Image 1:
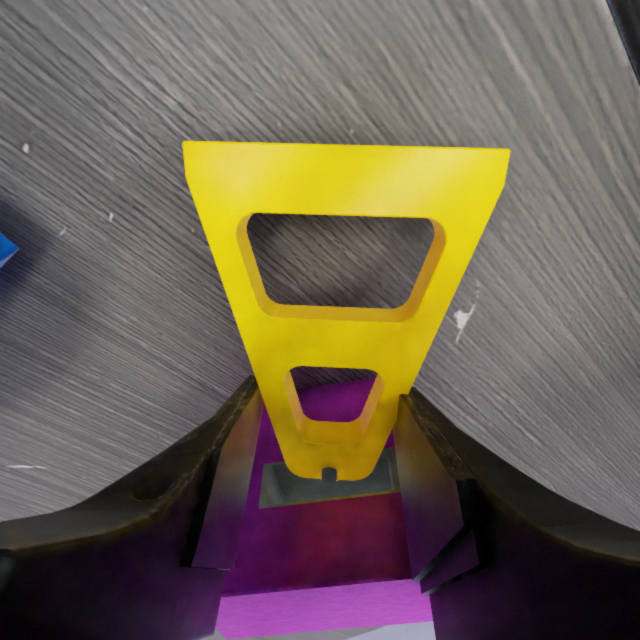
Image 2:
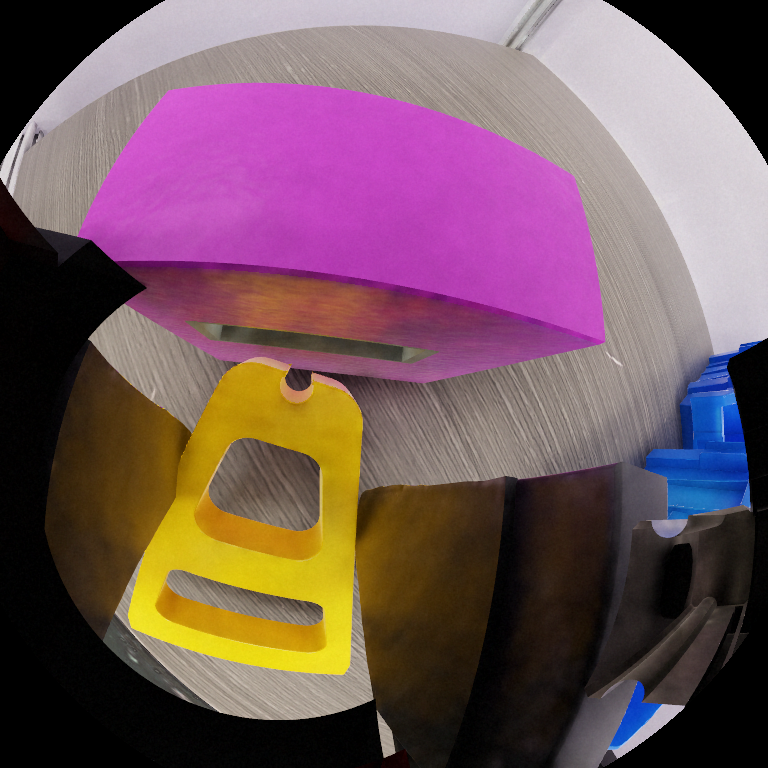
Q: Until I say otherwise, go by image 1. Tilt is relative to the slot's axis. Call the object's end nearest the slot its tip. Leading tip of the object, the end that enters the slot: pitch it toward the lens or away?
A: Away
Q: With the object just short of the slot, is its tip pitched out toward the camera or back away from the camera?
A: Out toward the camera
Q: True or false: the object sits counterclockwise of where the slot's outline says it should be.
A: False.
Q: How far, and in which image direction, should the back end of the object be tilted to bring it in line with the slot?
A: 14° to the left
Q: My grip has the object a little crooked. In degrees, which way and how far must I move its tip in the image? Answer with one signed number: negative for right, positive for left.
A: -14°
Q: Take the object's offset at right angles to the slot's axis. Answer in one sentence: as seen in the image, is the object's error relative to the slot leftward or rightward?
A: Its error is rightward.
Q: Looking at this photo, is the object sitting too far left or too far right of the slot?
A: It's sitting too far right.
